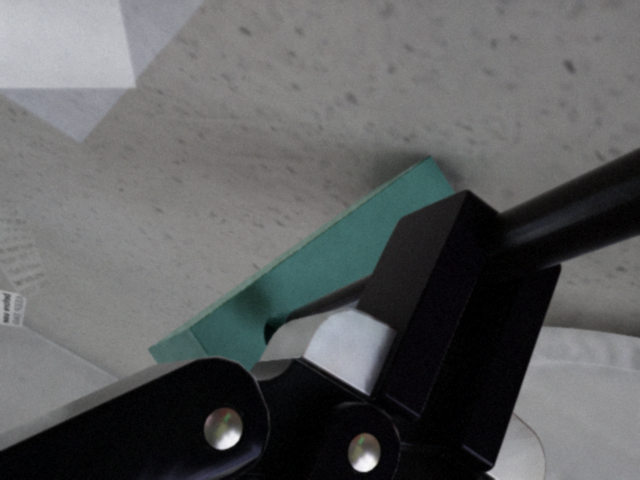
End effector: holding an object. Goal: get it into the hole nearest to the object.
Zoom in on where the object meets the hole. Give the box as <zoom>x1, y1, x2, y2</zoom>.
<zoom>220, 270, 330, 380</zoom>
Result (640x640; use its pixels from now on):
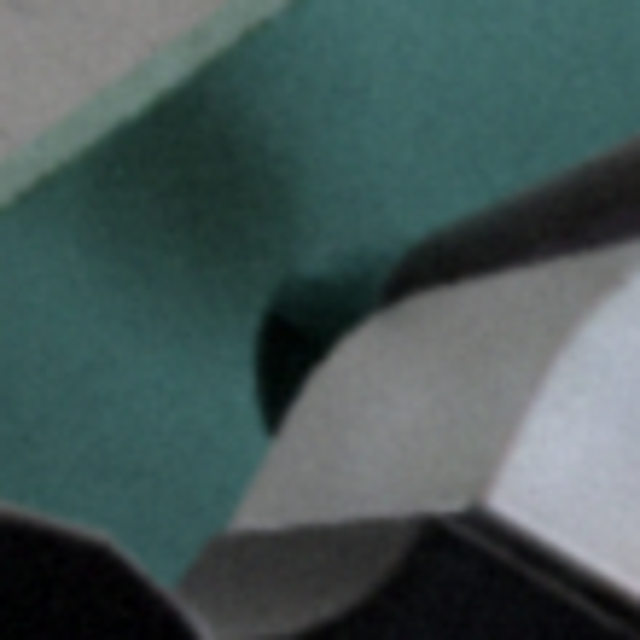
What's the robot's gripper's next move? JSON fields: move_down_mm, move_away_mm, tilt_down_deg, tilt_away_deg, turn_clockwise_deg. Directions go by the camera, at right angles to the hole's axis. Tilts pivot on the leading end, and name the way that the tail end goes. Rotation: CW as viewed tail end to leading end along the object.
{"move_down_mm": -0.1, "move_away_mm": 2.3, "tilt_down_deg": 1, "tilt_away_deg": 1, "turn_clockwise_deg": 0}
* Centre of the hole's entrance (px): [388, 378]
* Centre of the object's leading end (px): [466, 353]
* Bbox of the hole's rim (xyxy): [254, 232, 517, 527]
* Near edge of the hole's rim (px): [263, 422]
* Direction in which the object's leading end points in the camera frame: [-0.49, 0.30, 0.82]
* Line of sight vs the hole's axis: 30°
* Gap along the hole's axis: 11.1 mm
